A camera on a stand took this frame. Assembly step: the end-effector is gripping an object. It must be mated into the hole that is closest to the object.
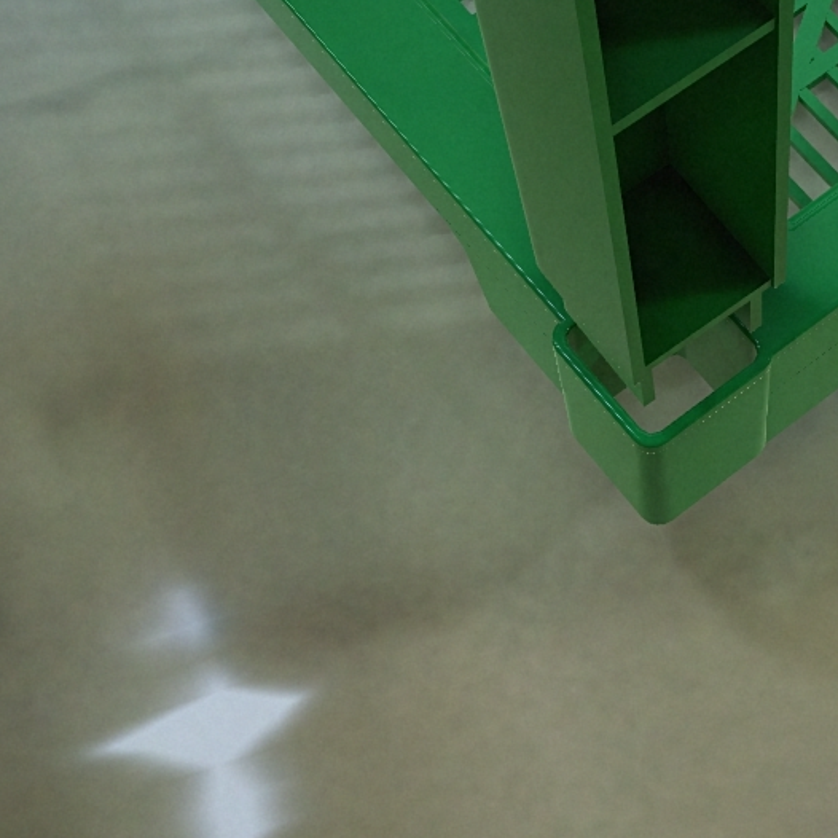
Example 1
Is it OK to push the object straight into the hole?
Yes. It's lined up and straight, so guide it straight in.
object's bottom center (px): [659, 314]
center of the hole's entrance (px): [661, 343]
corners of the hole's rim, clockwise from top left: [559, 334], [672, 252], [764, 353], [649, 438]
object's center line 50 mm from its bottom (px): [629, 49]
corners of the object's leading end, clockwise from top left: [558, 302], [674, 224], [761, 325], [644, 408]
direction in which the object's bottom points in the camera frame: [0.05, 0.36, 0.93]
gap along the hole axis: 6.9 mm
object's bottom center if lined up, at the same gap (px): [659, 316]
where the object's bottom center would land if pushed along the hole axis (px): [661, 341]
